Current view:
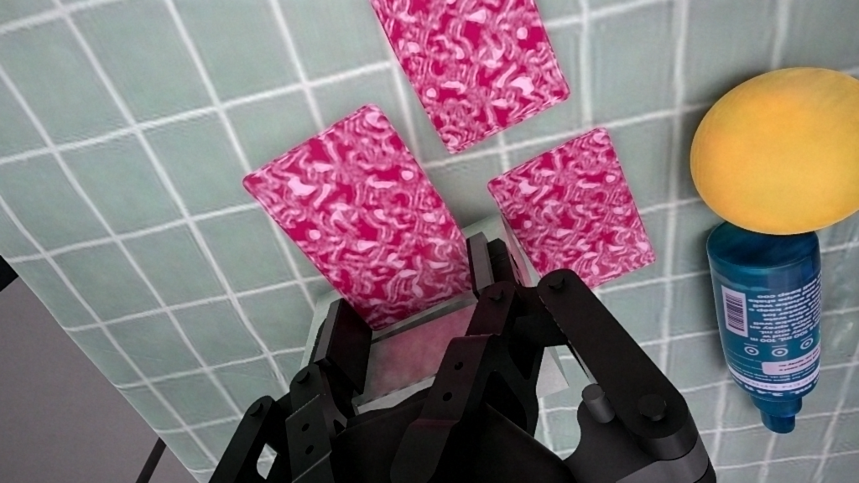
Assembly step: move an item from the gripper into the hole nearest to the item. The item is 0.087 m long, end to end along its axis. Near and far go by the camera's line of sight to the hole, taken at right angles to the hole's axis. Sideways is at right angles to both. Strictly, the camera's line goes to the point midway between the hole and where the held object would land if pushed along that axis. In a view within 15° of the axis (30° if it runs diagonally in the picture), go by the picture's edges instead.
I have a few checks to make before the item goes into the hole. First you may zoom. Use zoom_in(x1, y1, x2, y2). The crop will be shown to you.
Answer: zoom_in(230, 50, 590, 410)
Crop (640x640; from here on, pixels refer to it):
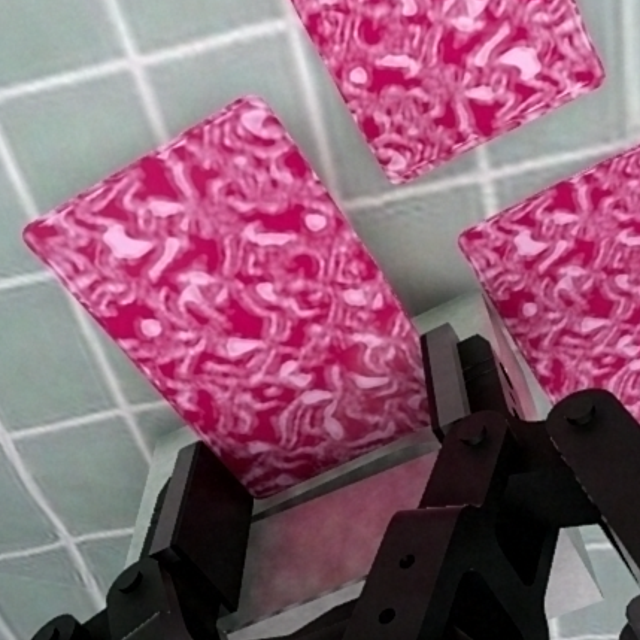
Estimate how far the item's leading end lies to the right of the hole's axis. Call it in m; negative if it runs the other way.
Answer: 0.0116
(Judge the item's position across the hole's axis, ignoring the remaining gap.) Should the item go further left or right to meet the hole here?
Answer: left
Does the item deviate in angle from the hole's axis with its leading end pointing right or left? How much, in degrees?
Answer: 2° right
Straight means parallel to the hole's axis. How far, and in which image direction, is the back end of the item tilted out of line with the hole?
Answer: 2° to the left
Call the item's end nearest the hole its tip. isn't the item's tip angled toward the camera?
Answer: no
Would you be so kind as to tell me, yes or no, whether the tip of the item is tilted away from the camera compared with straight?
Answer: Yes
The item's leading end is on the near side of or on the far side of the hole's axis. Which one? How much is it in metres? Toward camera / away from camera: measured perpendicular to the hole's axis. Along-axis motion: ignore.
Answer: 0.0001 m to the far side
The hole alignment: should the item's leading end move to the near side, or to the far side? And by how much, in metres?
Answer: 0.0001 m to the near side
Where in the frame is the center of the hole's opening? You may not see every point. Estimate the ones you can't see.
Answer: (321,488)
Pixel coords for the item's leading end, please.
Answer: (359,457)
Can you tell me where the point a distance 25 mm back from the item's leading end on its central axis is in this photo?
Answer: (305,387)
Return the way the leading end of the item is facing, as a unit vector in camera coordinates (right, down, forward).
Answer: [0.48, 0.70, 0.53]
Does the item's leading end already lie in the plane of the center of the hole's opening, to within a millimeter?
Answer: yes
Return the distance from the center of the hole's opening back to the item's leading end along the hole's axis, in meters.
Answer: 0.0003
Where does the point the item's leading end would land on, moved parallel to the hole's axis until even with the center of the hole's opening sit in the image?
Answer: (360,458)
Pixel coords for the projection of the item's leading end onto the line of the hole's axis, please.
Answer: (320,487)
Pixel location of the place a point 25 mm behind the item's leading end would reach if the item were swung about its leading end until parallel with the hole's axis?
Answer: (306,383)
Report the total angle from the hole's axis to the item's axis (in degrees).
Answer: 3
